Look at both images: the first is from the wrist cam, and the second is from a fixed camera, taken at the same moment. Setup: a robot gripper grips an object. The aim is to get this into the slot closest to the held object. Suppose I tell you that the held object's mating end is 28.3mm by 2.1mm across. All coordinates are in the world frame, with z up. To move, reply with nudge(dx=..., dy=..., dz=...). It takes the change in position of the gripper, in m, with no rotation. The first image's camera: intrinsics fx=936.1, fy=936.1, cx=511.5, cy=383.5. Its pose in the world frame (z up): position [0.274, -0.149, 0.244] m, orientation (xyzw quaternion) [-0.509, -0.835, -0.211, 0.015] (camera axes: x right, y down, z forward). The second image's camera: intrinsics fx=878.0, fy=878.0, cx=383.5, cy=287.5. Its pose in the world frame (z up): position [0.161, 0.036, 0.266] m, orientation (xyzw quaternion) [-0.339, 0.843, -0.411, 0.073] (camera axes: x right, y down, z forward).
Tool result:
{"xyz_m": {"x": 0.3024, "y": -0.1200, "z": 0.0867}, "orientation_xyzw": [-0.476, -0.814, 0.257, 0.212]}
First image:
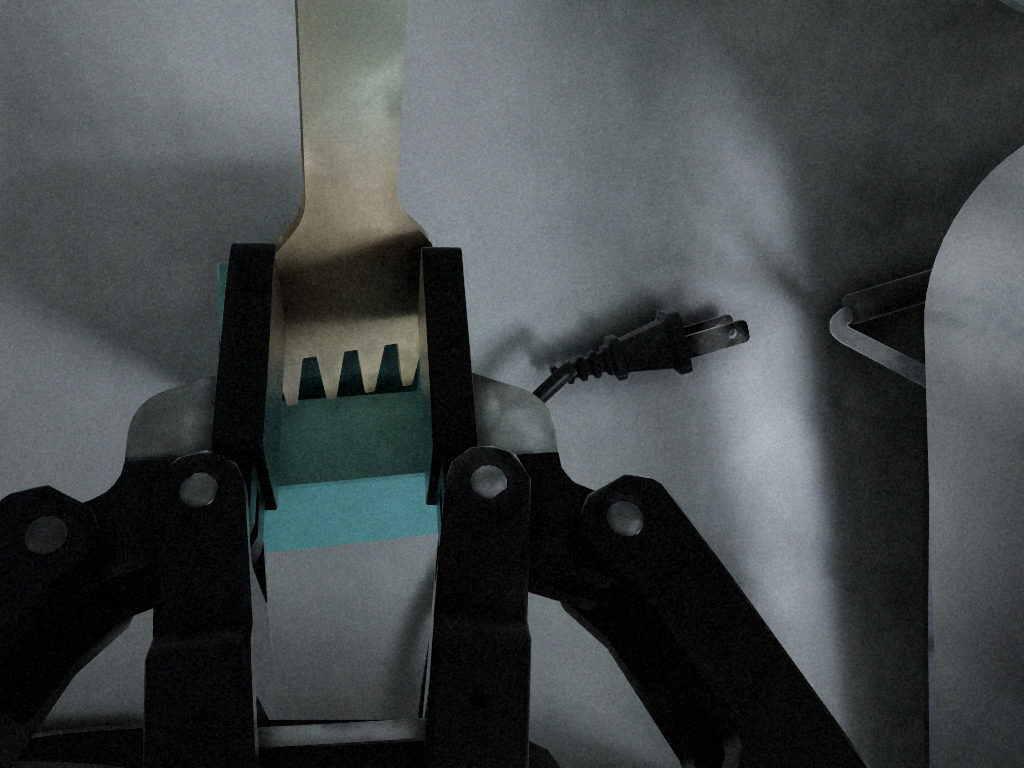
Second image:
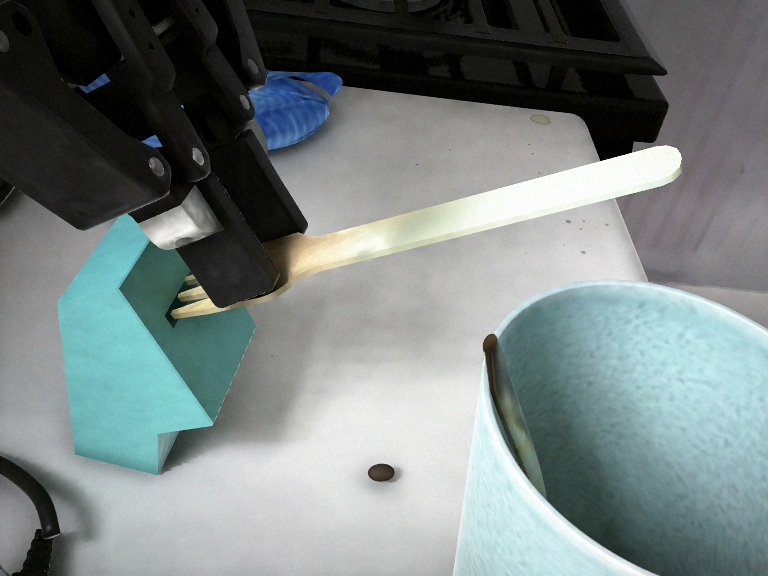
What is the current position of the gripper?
{"x": 0.3024, "y": -0.1200, "z": 0.0867}
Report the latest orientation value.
[-0.476, -0.814, 0.257, 0.212]
